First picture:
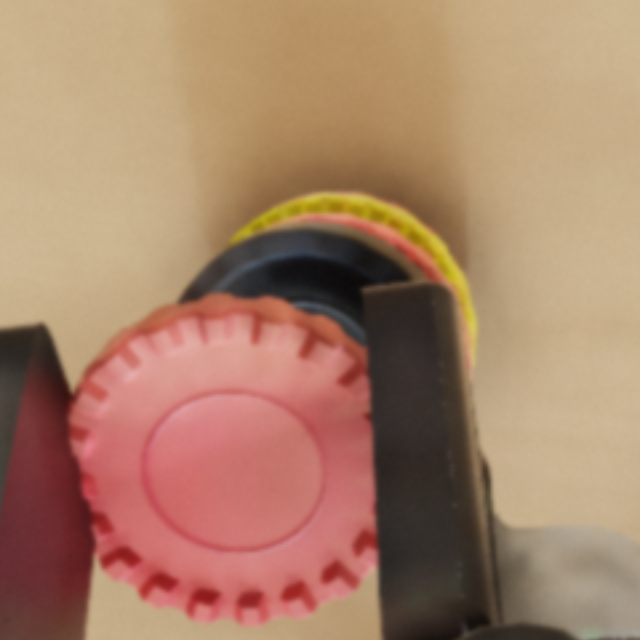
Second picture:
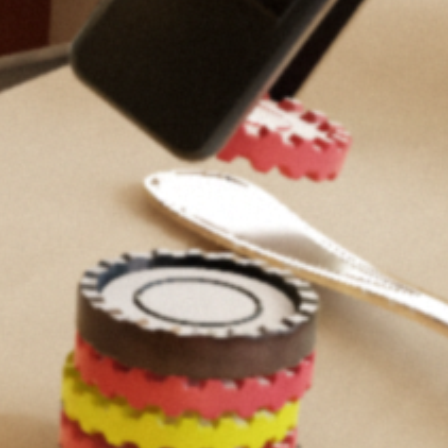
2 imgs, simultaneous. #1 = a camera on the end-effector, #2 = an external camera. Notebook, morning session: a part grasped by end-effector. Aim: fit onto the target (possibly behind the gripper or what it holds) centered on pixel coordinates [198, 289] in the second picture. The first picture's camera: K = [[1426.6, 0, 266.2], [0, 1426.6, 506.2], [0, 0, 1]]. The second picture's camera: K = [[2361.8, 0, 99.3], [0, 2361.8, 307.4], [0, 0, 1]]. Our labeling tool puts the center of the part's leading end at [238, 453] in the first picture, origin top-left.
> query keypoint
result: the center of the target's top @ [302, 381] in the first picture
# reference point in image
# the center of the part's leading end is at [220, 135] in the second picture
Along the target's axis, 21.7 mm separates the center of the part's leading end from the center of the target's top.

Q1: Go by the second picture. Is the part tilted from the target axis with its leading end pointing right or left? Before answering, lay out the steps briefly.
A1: Leading end at [220, 135]
10 mm back along its center line: [246, 61]
If it were straight, that would be at [227, 59]
The difference has a component of 19.5 px right
At about 7.96 px/mm, that's 19.5 / 7.96 = 2.4 mm
Its tail end leans asin(2.4 / 10) = 14° that way, so its leading end points left
So: Left
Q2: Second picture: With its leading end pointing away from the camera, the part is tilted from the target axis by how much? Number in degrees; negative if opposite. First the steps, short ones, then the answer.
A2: If it were straight, the part would be seen about 73° from end-on
It's seen about 80° from end-on
Its tail end leans 80 - 73 = 7° farther from the camera, so its leading end points closer to the camera
So: -7
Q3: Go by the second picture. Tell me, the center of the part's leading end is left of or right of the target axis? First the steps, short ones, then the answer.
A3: Leading end at [220, 135], target at [198, 289]
Gap along the axis ≈ 21.7 mm
Pushed straight on, it lands at [206, 294]
Its miss has a component of 8.1 px right
Scale that way ≈ 7.65 px/mm
Offset = 8.1 / 7.65 = 1.1 mm
So: Right
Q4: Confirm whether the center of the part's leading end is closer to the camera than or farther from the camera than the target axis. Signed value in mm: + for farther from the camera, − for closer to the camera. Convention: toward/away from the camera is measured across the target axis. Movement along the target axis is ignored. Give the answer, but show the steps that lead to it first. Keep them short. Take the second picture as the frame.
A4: The second picture: leading end at [220, 135], target at [198, 289]
The first picture: leading end at [238, 453], target at [302, 381]
Let g be the gap along the axis, d the offset away from the second picture's camera, and s the offset to the right in the second picture
s ≈ 1.1 mm
In the second picture it looks 19.8 mm out along the axis: 0.94 g + 0.35 d = 19.8
In the first picture it looks 8.9 mm out along the axis: 0.33 g - 0.83 d + 0.46 s = 8.9
Solving: g = 21.6 mm, d = -1.5 mm
So: -1.5
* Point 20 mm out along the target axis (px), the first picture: [254, 433]
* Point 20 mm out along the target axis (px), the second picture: [211, 144]
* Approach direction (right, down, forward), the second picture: [-0.07, 0.93, 0.36]
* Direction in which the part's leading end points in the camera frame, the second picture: [-0.31, 0.91, 0.26]
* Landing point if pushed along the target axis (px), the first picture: [292, 394]
